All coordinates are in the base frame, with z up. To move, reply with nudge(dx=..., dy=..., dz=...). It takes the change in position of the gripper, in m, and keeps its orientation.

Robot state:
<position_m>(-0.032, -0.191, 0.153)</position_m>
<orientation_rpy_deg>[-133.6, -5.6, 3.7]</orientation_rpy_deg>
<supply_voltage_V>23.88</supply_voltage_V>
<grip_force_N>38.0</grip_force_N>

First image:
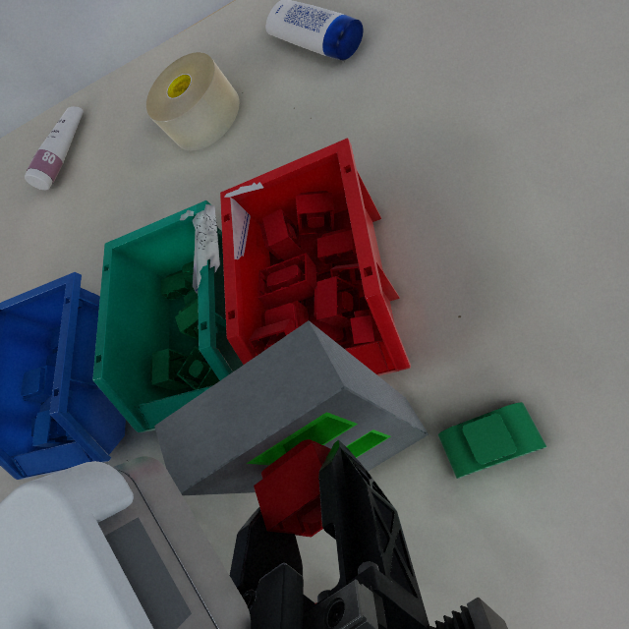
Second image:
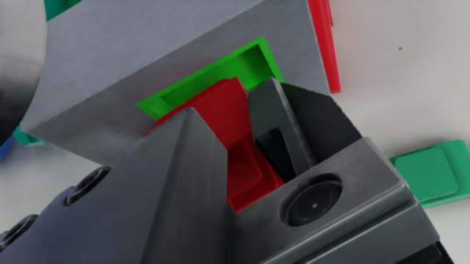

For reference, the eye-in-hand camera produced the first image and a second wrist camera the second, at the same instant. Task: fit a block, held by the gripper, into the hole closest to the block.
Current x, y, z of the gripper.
(-0.032, -0.191, 0.153)
